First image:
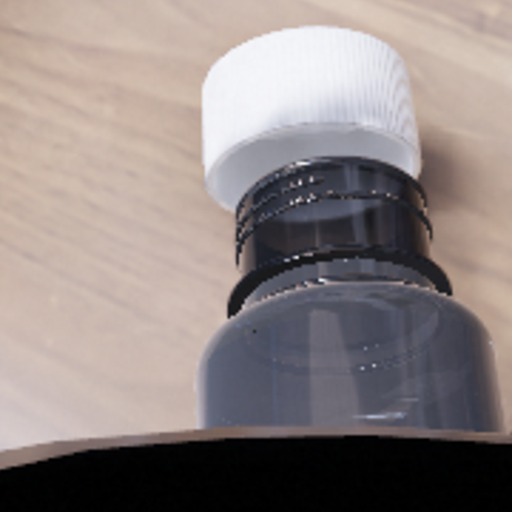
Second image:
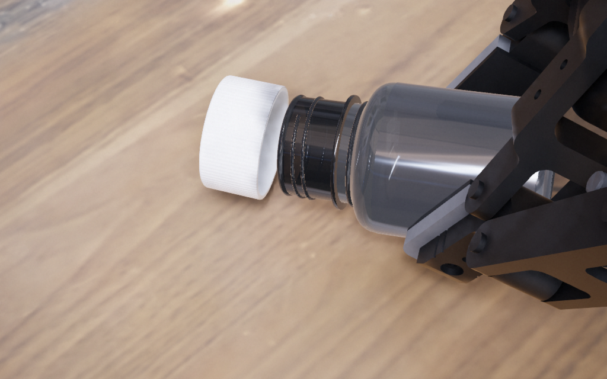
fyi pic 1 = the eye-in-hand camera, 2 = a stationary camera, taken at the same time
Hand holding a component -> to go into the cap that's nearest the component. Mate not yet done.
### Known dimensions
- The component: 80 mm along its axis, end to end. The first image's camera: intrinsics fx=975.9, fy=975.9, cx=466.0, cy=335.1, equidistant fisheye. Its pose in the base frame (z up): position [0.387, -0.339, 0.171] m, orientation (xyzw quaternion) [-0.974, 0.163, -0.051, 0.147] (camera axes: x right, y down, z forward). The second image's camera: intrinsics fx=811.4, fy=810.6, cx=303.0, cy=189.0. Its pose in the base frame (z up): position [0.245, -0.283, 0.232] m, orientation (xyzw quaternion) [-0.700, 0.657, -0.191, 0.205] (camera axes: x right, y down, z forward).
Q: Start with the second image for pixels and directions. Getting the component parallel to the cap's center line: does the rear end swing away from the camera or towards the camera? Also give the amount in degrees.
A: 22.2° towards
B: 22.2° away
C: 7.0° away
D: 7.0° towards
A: C

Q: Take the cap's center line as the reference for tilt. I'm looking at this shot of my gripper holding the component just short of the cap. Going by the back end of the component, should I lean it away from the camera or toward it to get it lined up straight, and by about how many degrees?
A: Away from the camera, 7.0°

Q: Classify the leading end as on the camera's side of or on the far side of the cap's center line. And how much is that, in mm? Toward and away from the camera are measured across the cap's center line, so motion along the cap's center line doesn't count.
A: 3.1 mm to the far side

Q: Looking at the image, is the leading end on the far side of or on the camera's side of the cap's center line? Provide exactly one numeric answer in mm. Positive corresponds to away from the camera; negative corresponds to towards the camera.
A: 3.1

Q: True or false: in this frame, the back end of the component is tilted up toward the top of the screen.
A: True

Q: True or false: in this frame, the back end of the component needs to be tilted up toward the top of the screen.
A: False
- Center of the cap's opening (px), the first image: (313, 177)
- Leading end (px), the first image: (331, 210)
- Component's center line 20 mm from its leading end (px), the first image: (341, 315)
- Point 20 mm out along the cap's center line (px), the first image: (324, 287)
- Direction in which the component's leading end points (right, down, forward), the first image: [-0.14, -0.89, 0.43]
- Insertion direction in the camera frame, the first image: [-0.15, -0.94, 0.30]
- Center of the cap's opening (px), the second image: (273, 143)
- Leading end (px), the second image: (292, 145)
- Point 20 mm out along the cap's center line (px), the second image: (334, 156)
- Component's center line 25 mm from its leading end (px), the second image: (368, 155)
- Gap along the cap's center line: 5.6 mm
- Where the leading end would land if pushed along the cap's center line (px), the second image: (275, 141)
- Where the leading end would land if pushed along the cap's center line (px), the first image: (328, 181)

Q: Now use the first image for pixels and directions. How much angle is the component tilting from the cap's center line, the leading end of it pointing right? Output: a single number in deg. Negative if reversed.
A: 0.8
